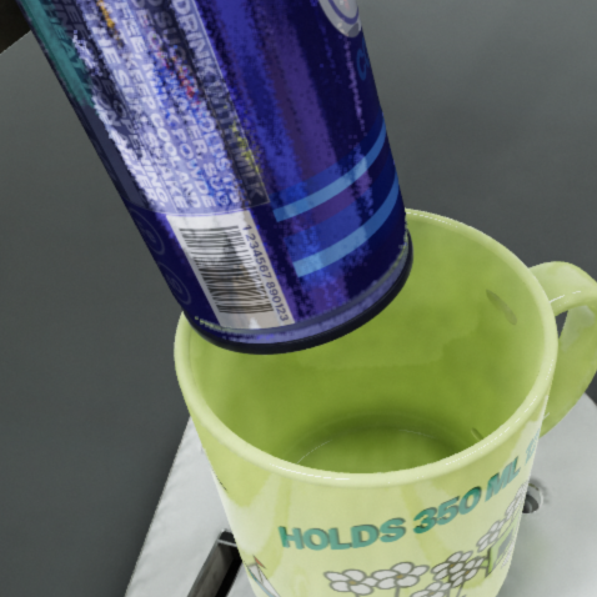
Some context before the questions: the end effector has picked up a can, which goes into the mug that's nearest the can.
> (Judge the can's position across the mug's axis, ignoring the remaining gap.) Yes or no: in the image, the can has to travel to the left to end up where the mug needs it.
No
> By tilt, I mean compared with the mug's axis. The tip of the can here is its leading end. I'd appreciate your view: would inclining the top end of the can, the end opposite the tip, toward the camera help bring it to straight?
Yes
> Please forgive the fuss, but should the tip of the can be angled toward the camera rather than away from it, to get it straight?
No
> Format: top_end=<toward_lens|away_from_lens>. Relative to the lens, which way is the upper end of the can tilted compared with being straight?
top_end=away_from_lens
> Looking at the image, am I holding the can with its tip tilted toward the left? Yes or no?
No
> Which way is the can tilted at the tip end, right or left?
Right
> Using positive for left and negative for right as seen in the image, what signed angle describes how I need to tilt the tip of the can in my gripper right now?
10°
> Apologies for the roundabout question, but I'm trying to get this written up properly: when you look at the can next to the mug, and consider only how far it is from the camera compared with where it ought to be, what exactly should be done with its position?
Move it closer to the camera
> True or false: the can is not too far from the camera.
False
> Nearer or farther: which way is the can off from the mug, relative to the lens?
Farther
